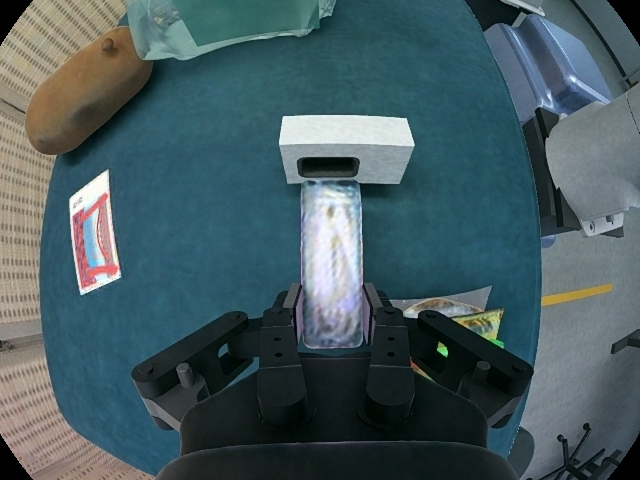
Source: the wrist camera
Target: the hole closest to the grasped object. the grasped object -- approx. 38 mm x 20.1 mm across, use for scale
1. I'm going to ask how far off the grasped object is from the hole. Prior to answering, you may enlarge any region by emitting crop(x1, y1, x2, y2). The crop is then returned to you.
crop(160, 130, 480, 450)
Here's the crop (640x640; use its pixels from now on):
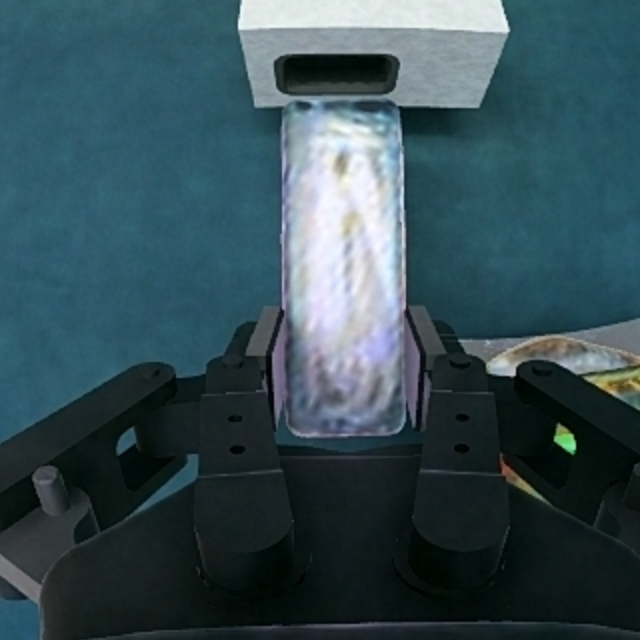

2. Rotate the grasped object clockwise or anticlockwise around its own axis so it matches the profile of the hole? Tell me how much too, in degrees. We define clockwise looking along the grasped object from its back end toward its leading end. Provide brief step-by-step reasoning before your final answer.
Across its leading end, its midline runs from (287, 108) to (392, 105)
Matched to the hole, that would run from (287, 107) to (391, 106)
So it's rolled about 2° anticlockwise
Answer: Clockwise, 2°

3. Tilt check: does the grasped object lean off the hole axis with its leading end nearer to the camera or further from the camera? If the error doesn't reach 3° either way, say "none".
Nearer

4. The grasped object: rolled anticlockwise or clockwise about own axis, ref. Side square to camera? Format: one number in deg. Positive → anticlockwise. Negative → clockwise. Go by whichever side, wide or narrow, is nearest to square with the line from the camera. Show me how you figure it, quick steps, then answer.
Across its leading end, its midline runs from (287, 108) to (392, 105)
Square to the camera, that would run from (287, 108) to (392, 105)
So it's rolled about 0°
Answer: 0

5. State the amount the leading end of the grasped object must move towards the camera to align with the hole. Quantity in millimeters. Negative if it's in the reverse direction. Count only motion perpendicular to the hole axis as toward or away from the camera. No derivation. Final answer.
-4.4

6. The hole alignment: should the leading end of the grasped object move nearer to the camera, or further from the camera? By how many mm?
Further, 4.4 mm

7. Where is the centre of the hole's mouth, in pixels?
(336, 75)

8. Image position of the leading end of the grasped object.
(339, 106)

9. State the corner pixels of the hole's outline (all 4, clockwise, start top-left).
(279, 57), (393, 56), (388, 93), (284, 93)

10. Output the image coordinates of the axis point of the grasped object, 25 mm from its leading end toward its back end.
(341, 177)

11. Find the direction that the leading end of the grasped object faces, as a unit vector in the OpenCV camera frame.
[-0.01, -0.98, 0.22]

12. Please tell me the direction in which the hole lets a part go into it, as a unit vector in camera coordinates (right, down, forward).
[0.00, -0.92, 0.39]

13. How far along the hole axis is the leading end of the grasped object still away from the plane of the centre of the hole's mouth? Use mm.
17.1 mm

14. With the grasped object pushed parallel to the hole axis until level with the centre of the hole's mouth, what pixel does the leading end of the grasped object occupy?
(339, 67)
